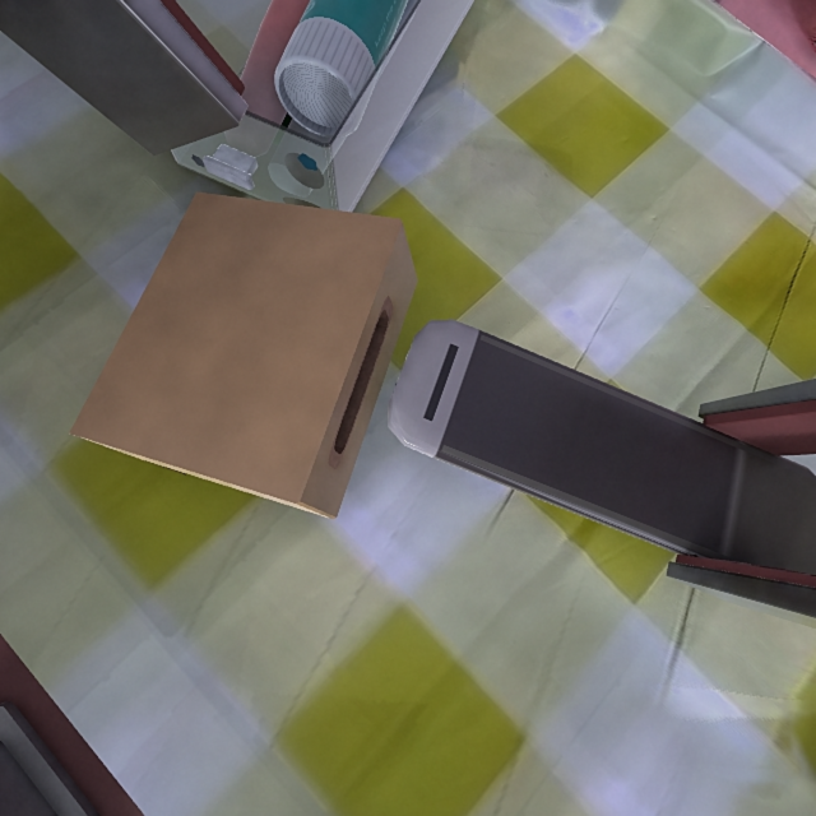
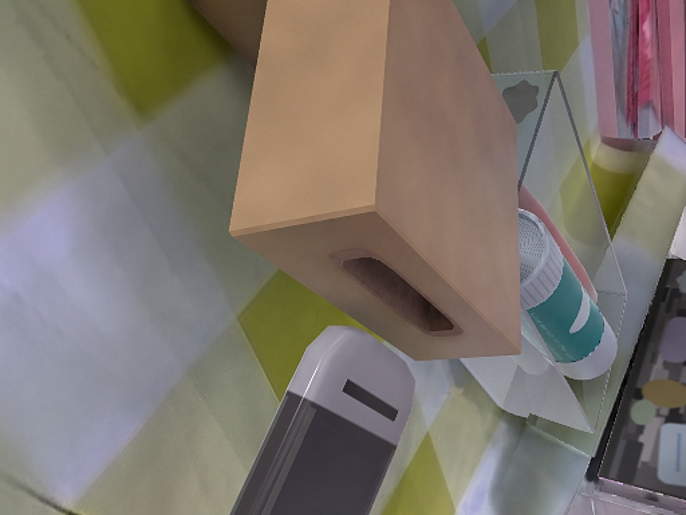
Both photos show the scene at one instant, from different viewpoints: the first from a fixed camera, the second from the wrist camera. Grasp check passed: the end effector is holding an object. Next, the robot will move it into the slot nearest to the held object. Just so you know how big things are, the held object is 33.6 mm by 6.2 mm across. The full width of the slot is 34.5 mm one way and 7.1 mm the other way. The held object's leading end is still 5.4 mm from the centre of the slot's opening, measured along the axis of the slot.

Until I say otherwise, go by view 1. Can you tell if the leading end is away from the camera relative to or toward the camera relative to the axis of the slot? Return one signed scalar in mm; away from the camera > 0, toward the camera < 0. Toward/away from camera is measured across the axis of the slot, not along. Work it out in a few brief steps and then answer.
View 1: leading end at [401, 369], slot at [363, 379]
View 2: leading end at [380, 345], slot at [403, 299]
Let g be the gap along the axis, d the offset away from view 1's camera, and s the offset downward in view 1
s ≈ -4.2 mm
In view 1 it looks 8.4 mm out along the axis: 0.94 g + 0.35 d + 0.01 s = 8.4
In view 2 it looks -3.7 mm across the axis (right is positive): -0.7 d - 0.71 s = -3.7
Solving: g = 5.4 mm, d = 9.5 mm
=> 9.5
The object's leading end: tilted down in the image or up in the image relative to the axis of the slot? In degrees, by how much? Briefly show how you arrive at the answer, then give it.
Leading end at [401, 369]
50 mm back along its center line: [589, 446]
If it were straight, that would be at [622, 417]
The difference has a component of 36.2 px down in the image
At about 4.37 px/mm, that's 36.2 / 4.37 = 8.3 mm
Its tail end leans asin(8.3 / 50) = 10° that way, so its leading end points up in the image
=> up, 10°
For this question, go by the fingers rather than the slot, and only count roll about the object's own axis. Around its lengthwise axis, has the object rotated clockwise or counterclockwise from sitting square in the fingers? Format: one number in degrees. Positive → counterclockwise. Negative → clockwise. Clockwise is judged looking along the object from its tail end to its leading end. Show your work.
Across its leading end, its midline runs from [382, 418] to [419, 324]
Square in the fingers, that would run from [382, 418] to [419, 323]
So it's rolled about 0°
=> 0
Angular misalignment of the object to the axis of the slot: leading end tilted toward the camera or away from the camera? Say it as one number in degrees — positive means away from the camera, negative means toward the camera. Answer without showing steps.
-19
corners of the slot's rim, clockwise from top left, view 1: [383, 305], [389, 320], [342, 456], [331, 448]
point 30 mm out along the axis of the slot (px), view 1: [496, 409]
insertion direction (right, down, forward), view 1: [-0.94, -0.22, 0.26]
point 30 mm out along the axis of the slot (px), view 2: [394, 487]
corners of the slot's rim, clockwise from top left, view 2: [334, 261], [377, 255], [460, 329], [424, 332]
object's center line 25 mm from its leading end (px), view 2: [321, 481]
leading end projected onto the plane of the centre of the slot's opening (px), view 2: [382, 316]
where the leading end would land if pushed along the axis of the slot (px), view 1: [380, 365]
